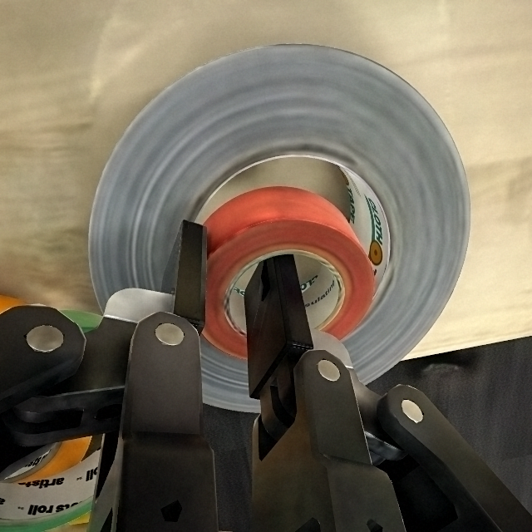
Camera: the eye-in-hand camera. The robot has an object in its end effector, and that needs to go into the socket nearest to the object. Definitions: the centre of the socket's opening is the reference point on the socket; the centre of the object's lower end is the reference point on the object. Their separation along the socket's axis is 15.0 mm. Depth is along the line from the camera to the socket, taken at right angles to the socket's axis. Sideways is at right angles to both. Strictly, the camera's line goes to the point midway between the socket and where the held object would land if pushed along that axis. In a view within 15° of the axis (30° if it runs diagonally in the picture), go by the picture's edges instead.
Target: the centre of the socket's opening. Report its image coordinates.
[290, 262]
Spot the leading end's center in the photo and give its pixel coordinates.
[274, 263]
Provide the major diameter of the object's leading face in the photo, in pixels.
167
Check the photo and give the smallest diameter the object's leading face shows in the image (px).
137
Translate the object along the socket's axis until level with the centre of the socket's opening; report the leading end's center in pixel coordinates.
[267, 247]
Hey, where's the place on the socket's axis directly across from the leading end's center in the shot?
[299, 279]
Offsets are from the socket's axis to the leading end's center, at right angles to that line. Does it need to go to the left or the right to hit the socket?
right
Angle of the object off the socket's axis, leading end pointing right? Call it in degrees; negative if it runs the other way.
6
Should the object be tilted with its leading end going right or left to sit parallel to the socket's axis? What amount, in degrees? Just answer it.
6° left
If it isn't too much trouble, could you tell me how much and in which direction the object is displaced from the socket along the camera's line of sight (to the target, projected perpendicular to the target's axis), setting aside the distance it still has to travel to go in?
9.3 mm toward the camera
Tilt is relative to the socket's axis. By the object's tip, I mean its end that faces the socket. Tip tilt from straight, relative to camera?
11° toward the camera.
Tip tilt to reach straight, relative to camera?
11° away from the camera.
